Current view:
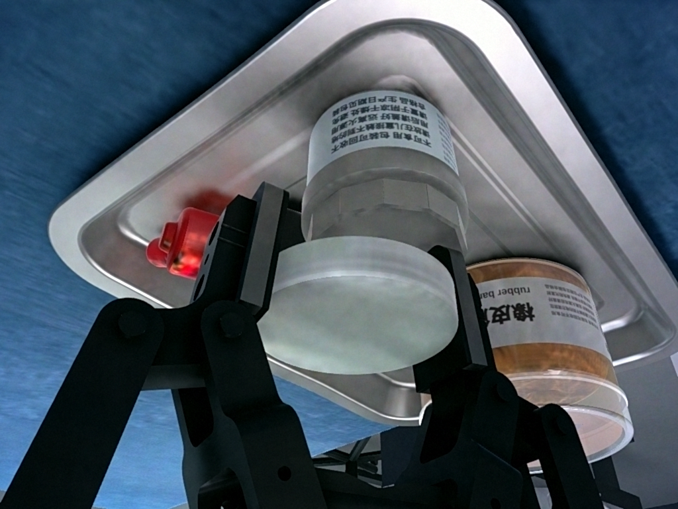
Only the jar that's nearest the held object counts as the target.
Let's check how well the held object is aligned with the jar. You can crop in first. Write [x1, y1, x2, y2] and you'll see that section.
[110, 40, 500, 430]
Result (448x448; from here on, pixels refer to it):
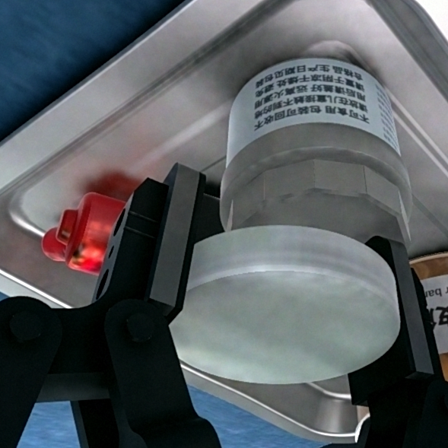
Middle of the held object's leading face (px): x=278, y=293
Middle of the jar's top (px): x=317, y=249
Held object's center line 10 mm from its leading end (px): x=278, y=332
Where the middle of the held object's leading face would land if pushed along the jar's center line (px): x=277, y=231
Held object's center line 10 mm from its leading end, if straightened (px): x=278, y=332
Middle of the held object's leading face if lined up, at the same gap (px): x=320, y=310

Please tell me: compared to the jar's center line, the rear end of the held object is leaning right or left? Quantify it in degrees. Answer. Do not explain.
0 deg

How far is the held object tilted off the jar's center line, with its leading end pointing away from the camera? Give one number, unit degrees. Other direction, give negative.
-1

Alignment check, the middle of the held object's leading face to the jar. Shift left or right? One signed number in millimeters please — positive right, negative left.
+9.7

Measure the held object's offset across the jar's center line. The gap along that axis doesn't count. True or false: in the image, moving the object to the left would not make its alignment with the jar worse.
False

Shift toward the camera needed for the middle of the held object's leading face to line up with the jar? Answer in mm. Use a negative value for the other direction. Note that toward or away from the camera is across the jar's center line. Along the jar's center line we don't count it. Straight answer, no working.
-8.0

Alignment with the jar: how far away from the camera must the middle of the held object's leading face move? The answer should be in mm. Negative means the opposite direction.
+8.0
